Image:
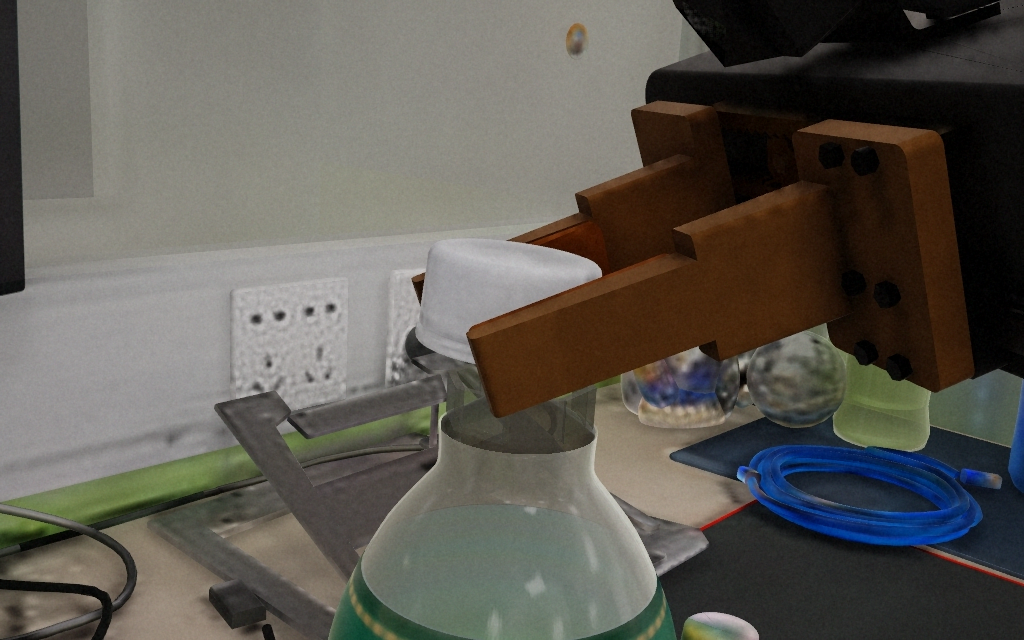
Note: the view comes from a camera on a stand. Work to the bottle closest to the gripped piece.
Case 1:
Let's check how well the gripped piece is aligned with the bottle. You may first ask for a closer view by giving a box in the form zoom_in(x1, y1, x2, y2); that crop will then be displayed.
zoom_in(350, 190, 630, 470)
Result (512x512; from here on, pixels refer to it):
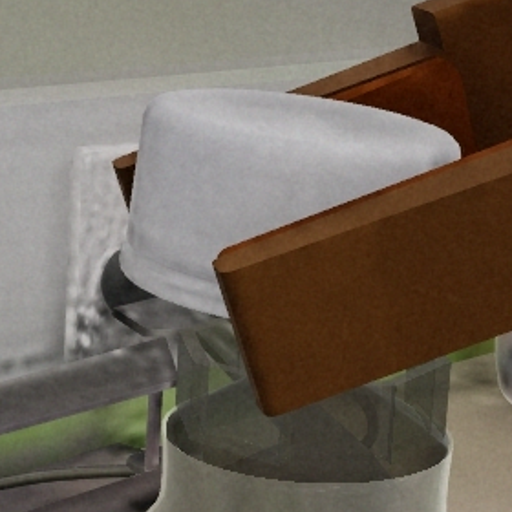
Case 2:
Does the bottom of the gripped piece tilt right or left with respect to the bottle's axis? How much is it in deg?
left, 4 deg
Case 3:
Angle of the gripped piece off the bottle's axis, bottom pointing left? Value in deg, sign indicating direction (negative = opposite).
+4
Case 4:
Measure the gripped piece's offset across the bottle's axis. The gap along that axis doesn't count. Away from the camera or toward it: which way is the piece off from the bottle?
away
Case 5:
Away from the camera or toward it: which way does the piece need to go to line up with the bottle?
toward
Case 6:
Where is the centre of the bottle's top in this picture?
(313, 346)
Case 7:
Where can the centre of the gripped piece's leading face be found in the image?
(281, 285)
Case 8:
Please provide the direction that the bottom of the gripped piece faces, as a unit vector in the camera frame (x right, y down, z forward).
[-0.13, 0.97, 0.22]
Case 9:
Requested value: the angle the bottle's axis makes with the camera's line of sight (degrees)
73 deg
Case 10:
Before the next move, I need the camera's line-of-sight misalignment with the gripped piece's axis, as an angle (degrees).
76 deg
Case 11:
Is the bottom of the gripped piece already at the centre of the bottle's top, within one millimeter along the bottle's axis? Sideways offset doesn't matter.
no
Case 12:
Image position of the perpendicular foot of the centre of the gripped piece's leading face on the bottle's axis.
(316, 301)
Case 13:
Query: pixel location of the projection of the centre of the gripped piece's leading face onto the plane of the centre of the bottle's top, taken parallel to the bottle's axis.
(278, 328)
